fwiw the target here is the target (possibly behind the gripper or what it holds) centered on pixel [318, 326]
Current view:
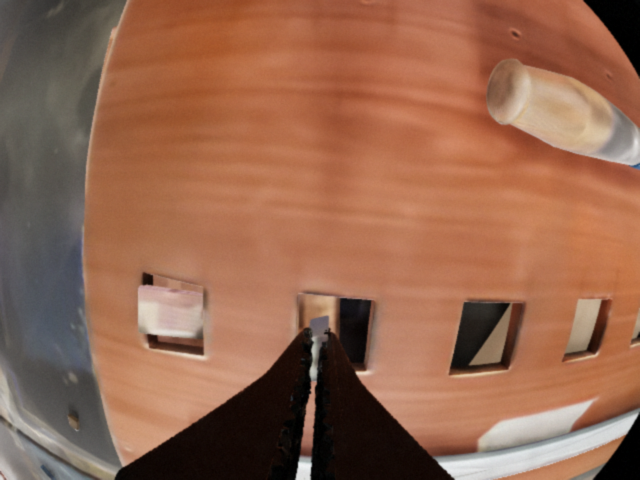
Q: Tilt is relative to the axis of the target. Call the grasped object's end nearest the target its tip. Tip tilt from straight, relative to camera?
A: 12° toward the camera.

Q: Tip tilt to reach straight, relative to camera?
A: 12° away from the camera.

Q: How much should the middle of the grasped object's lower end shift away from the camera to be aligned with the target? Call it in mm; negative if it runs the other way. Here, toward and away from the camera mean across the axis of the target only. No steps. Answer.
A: 7.7
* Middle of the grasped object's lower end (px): (317, 337)
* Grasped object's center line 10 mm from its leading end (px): (315, 355)
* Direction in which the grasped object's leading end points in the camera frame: [0.05, -0.28, 0.96]
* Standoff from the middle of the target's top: 29.9 mm
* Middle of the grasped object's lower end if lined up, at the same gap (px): (315, 356)
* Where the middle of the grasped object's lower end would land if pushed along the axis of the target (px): (320, 310)
